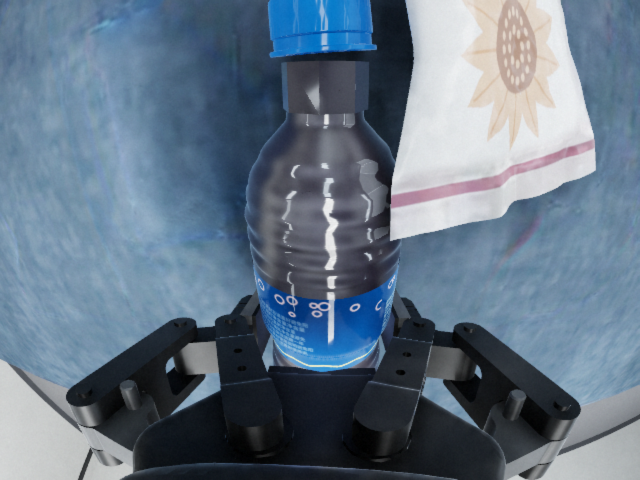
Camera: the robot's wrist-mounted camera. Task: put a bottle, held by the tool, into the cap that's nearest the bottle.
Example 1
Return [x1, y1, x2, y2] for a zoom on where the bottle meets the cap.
[150, 10, 480, 340]
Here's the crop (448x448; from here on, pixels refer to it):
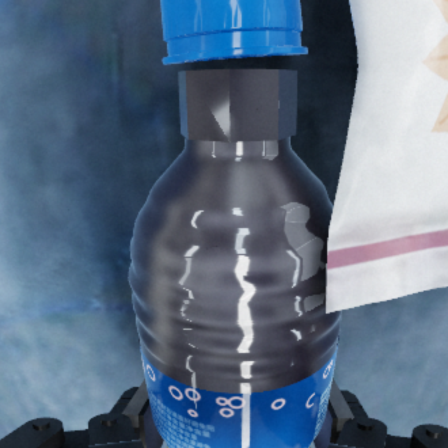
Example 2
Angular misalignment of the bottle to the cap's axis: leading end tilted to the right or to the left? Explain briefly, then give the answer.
Leading end at (236, 69)
50 mm back along its center line: (238, 271)
If it were straight, that would be at (251, 268)
The difference has a component of 13.3 px to the left
At about 3.87 px/mm, that's 13.3 / 3.87 = 3.4 mm
Its rear end leans asin(3.4 / 50) = 4° that way, so its leading end points to the right
So: right
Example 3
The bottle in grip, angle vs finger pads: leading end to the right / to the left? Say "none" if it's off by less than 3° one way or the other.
none
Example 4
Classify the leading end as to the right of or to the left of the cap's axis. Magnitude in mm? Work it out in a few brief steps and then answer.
Leading end at (236, 69), cap at (235, 57)
Gap along the axis ≈ 2.9 mm
Pushed straight in, it lands at (235, 56)
Its miss has a component of 0.7 px to the right
Scale that way ≈ 4.52 px/mm
Offset = 0.7 / 4.52 = 0.2 mm
So: 0.2 mm right
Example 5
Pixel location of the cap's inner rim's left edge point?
(179, 62)
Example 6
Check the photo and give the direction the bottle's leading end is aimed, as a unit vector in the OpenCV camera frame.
[-0.01, -0.85, -0.53]
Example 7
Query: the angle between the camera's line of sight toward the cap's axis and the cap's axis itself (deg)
89
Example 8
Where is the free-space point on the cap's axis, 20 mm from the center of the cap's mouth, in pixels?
(241, 139)
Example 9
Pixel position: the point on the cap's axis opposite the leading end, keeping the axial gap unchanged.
(236, 69)
